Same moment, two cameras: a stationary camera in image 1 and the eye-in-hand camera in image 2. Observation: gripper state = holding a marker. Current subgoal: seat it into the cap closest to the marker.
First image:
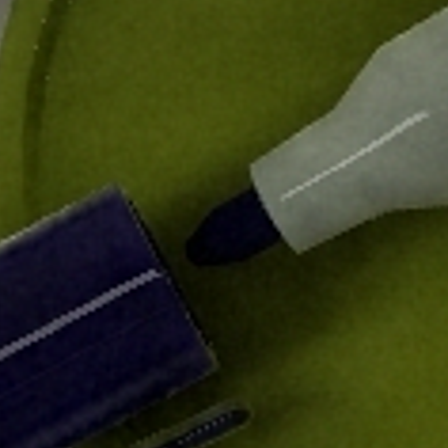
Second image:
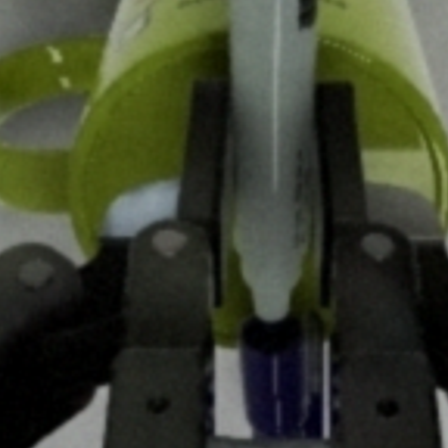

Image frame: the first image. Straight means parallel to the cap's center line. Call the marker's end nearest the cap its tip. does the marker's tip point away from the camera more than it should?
yes
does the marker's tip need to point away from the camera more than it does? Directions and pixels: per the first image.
no
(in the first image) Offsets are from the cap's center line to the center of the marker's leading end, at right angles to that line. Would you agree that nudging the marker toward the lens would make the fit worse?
Yes
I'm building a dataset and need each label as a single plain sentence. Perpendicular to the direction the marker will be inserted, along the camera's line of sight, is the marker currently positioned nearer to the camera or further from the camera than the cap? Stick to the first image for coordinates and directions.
It is positioned nearer to the camera.
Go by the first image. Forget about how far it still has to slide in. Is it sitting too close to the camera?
Yes
